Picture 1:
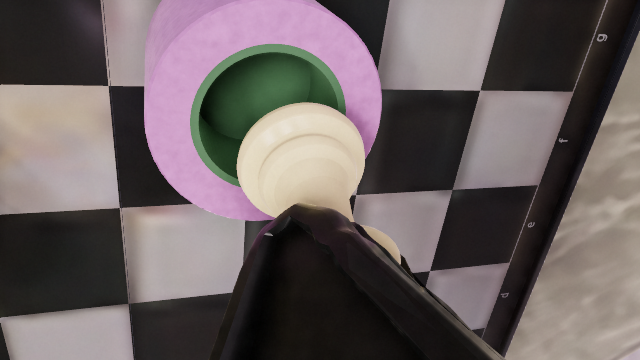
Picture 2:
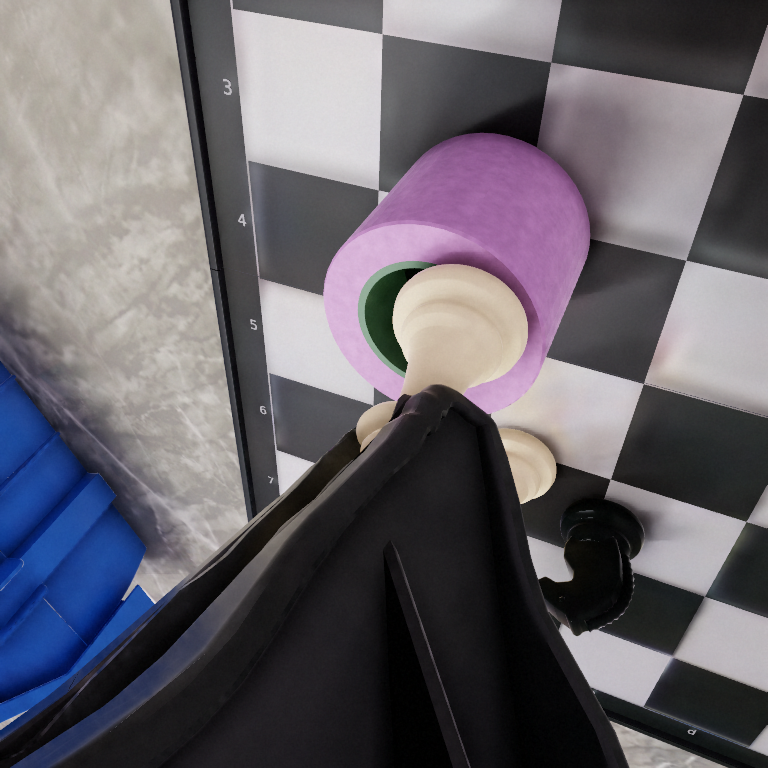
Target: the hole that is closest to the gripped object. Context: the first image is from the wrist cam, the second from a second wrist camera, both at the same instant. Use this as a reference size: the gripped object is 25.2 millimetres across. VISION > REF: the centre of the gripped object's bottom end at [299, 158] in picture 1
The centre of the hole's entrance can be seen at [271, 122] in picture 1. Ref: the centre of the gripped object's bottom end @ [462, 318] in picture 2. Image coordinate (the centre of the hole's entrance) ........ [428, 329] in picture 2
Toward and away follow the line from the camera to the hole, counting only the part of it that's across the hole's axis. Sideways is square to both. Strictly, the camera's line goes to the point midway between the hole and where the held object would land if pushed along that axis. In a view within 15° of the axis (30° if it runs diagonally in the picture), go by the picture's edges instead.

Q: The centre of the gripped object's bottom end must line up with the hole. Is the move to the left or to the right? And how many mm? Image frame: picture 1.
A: left, 1.7 mm

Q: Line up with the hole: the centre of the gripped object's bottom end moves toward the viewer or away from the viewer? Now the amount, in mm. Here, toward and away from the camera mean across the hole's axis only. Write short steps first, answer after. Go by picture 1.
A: Picture 1: leading end at [299, 158], hole at [271, 122]
Picture 2: leading end at [462, 318], hole at [428, 329]
Let g be the gap along the axis, d the offset away from picture 1's camera, and s the offset to the right in picture 1
s ≈ 1.7 mm
In picture 1 it looks 8.8 mm out along the axis: 0.44 g + 0.9 d - 0.02 s = 8.8
In picture 2 it looks -4.9 mm out along the axis: 0.66 g - 0.58 d - 0.48 s = -4.9
Solving: g = 1.7 mm, d = 9.0 mm
Final answer: toward, 9.0 mm

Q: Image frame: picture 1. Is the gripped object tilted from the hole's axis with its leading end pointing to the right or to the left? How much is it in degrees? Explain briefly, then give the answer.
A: Leading end at [299, 158]
10 mm back along its center line: [310, 186]
If it were straight, that would be at [313, 183]
The difference has a component of 3.8 px to the left
At about 5.49 px/mm, that's 3.8 / 5.49 = 0.7 mm
Its rear end leans asin(0.7 / 10) = 4° that way, so its leading end points to the right
Final answer: right, 4 deg
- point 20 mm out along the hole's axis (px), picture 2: [388, 392]
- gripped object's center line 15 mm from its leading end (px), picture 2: [439, 371]
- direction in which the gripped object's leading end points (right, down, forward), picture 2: [0.33, -0.66, 0.68]
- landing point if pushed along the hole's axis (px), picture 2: [465, 313]
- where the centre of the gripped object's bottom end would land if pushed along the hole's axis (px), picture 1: [297, 154]

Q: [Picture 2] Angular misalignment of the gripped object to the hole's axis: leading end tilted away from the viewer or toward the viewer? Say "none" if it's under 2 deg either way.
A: none
